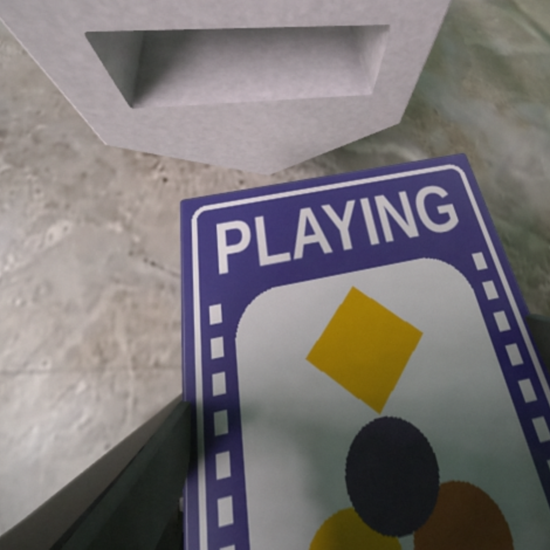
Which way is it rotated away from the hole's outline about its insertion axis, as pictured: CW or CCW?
CCW

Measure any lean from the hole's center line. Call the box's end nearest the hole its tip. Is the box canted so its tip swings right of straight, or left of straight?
Left

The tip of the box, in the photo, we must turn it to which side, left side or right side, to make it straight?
right

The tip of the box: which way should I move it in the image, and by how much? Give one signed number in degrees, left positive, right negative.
-2°

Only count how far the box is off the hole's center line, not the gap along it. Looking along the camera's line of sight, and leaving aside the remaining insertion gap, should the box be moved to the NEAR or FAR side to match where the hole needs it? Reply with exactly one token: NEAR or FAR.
NEAR

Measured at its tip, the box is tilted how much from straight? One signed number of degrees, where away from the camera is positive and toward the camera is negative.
-6°

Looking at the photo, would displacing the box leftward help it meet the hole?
Yes

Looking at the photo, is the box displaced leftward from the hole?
No

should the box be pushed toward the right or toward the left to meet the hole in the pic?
toward the left
